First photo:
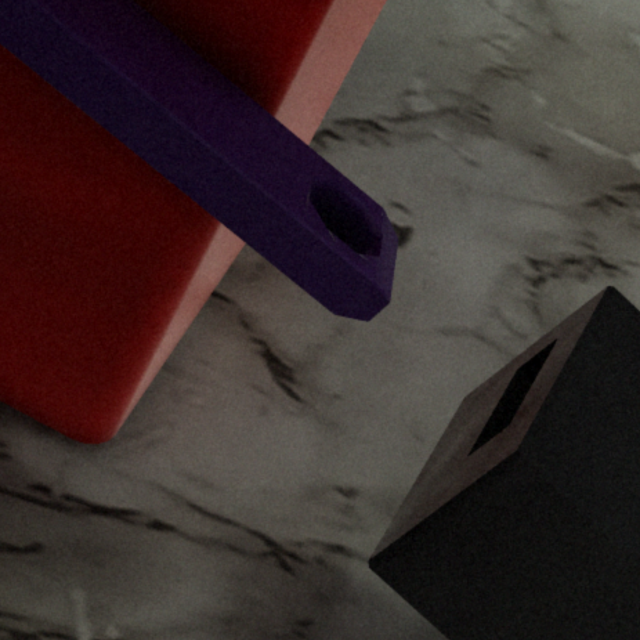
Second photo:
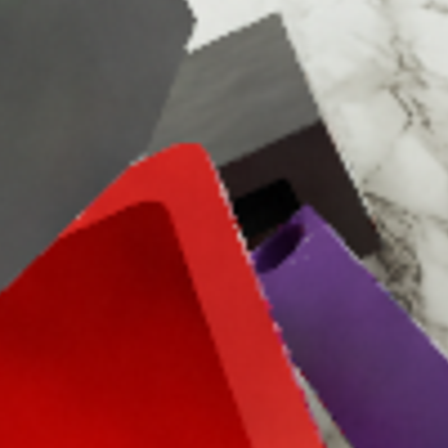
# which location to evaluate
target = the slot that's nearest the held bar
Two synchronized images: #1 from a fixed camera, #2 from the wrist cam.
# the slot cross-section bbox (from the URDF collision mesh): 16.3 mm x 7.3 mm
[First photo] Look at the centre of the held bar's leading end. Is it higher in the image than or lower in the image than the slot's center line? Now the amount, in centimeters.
lower, 0.04 cm
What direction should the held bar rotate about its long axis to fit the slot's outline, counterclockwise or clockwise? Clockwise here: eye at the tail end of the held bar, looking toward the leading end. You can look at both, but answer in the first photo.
clockwise
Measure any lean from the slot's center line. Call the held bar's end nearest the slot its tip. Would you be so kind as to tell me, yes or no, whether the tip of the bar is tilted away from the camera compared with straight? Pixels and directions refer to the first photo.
Yes
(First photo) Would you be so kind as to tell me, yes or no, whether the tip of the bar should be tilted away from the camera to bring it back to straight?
No
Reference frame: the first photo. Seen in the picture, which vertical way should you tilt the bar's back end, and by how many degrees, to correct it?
Up, 3°
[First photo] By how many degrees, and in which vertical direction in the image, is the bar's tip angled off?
3° up
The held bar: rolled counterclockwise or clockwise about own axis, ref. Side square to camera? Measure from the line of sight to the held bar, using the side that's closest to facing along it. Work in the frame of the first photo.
clockwise
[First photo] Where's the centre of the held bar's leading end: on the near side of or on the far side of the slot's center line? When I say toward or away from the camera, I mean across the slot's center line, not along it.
near side
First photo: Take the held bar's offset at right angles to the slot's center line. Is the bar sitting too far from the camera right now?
No
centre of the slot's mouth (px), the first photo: [513, 396]
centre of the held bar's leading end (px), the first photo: [384, 281]
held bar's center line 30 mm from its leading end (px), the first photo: [163, 100]
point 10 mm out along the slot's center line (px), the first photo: [445, 333]
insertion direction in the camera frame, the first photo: [0.72, 0.66, 0.21]
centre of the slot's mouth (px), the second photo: [249, 215]
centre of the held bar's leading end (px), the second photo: [277, 244]
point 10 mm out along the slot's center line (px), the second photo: [256, 242]
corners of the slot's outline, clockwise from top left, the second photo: [193, 218], [285, 176], [304, 213], [213, 254]
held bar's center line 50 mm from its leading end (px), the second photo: [377, 371]
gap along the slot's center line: 1.92 cm
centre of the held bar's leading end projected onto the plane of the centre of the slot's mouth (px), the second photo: [262, 193]
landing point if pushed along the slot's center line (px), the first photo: [517, 404]
